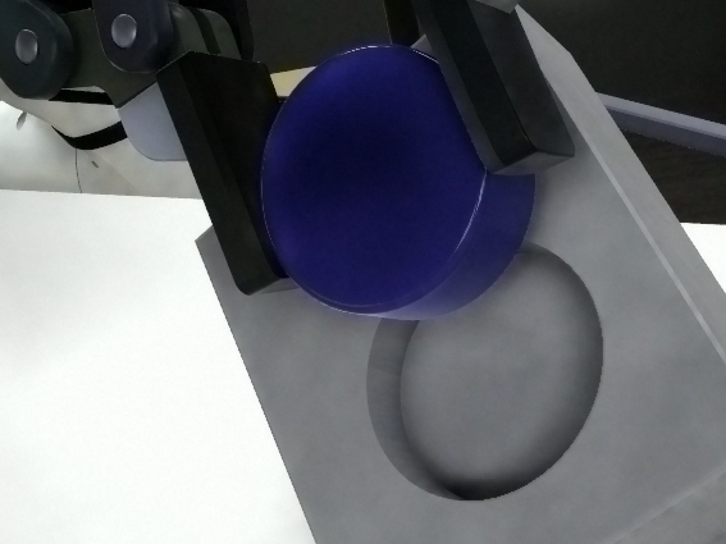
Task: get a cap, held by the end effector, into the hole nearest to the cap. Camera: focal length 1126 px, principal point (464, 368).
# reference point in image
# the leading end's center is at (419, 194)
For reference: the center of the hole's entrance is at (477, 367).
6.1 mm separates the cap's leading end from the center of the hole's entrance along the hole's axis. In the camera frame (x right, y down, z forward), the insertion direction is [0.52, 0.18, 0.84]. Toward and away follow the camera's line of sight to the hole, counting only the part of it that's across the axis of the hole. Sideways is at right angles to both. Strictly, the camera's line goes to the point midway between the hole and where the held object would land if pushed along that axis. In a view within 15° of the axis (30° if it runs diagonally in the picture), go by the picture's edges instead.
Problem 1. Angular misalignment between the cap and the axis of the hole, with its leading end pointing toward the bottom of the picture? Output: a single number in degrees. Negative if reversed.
-9
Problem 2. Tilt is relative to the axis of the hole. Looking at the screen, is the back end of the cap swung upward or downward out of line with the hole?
downward
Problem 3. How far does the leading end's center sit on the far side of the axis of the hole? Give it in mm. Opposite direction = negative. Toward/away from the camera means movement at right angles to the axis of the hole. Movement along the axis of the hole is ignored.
19.8
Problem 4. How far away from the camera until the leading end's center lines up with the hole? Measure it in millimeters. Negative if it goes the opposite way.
-19.8
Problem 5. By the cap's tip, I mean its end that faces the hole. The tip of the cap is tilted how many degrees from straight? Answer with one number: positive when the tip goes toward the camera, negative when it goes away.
-8°
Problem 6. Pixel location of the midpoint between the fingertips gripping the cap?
(412, 233)
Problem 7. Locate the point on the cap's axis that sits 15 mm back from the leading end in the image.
(369, 182)
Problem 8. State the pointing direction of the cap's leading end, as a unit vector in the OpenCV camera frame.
[0.46, -0.02, 0.89]
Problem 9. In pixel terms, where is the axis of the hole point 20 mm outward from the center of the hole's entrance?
(405, 341)
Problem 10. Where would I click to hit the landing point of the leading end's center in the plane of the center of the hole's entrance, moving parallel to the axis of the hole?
(440, 205)
